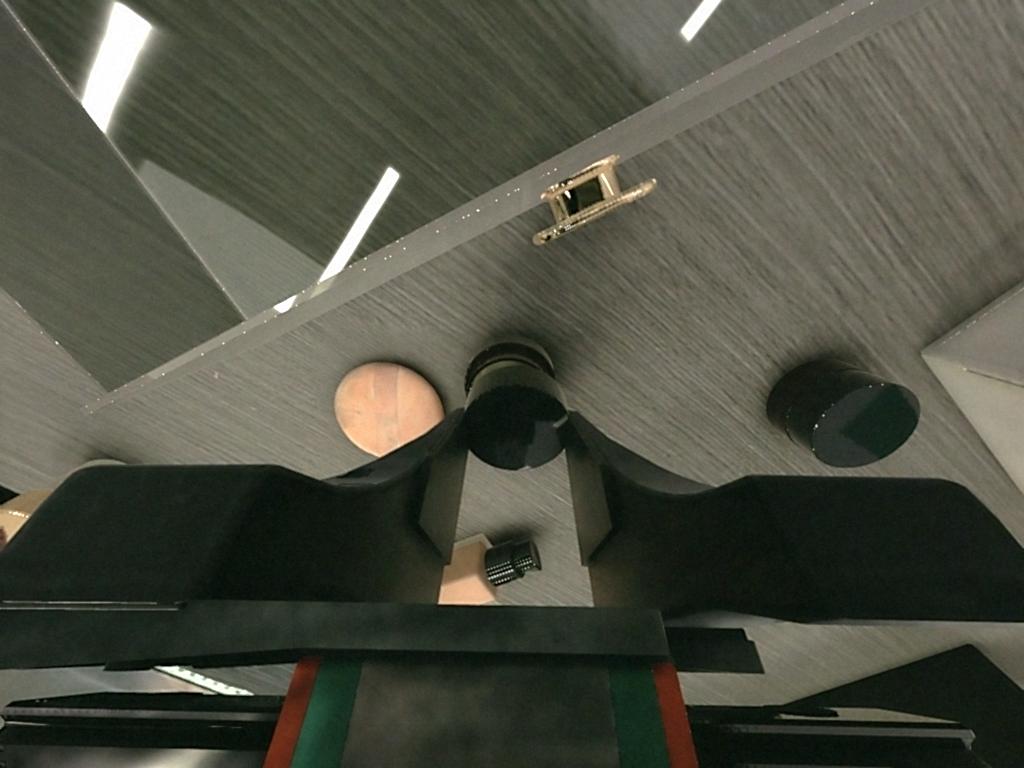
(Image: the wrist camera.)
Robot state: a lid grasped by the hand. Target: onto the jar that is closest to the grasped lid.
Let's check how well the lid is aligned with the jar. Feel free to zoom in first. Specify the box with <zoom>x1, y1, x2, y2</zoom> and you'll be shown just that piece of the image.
<zoom>390, 320, 600, 530</zoom>
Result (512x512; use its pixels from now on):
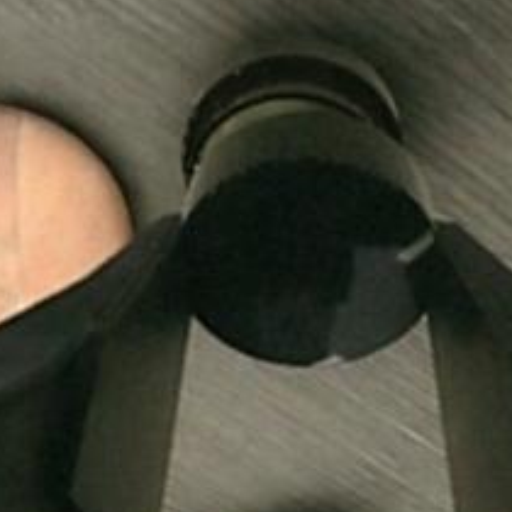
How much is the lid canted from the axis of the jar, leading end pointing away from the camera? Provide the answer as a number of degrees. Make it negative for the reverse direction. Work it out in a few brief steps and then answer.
Leading end at [307, 218]
10 mm back along its center line: [307, 251]
If it were straight, that would be at [307, 245]
The difference has a component of 6.5 px away from the camera
At about 5.02 px/mm, that's 6.5 / 5.02 = 1.3 mm
Its tail end leans asin(1.3 / 10) = 7° that way, so its leading end points toward the camera
=> -7
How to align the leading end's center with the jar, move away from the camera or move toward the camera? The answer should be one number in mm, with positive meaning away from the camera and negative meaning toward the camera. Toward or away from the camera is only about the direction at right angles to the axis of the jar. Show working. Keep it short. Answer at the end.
Leading end at [307, 218], jar at [291, 192]
Gap along the axis ≈ 4.6 mm
Pushed straight on, it lands at [308, 206]
Its miss has a component of 12.9 px away from the camera
Scale that way ≈ 4.73 px/mm
Offset = 12.9 / 4.73 = 2.7 mm
=> -2.7
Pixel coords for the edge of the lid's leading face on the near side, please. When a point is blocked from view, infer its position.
[314, 110]
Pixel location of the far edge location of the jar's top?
[286, 283]
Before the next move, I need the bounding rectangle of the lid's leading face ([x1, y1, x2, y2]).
[186, 110, 429, 310]
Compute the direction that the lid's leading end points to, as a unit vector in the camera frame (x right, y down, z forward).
[0.02, -0.52, 0.86]
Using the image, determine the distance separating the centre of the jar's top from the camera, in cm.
15.2 cm
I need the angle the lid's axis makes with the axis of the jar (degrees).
7°
